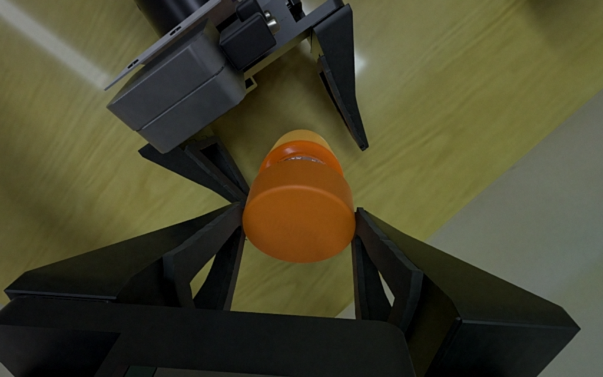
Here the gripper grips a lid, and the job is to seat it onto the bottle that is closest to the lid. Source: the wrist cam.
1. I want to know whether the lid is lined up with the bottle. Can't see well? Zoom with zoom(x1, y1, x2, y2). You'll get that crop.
zoom(190, 110, 360, 280)
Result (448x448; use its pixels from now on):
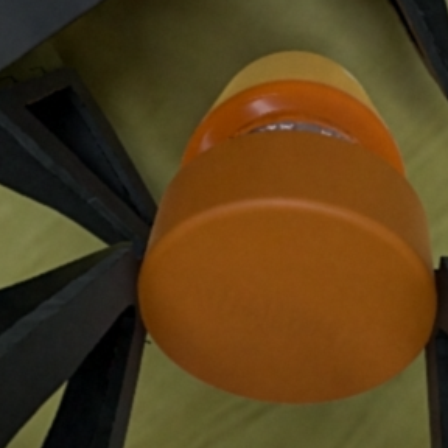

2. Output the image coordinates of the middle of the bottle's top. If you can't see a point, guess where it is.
[290, 223]

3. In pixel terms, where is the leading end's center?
[291, 242]

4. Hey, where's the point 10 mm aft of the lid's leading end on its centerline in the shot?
[288, 281]

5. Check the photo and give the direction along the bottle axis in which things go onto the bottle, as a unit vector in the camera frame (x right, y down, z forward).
[0.01, -0.29, 0.96]

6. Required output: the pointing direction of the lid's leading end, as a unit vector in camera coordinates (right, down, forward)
[0.06, -0.64, 0.77]

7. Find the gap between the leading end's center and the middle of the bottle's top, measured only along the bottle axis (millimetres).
10

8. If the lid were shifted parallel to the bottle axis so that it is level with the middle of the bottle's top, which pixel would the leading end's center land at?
[292, 224]

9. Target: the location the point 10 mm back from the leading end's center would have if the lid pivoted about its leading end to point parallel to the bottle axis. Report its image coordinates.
[291, 262]

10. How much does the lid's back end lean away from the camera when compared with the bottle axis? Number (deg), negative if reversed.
+23

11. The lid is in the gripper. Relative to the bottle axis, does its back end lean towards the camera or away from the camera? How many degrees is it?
23 degrees away

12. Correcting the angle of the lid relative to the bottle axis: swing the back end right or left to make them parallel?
Right

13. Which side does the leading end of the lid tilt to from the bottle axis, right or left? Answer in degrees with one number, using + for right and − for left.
+2

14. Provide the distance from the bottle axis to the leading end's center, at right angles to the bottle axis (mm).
0
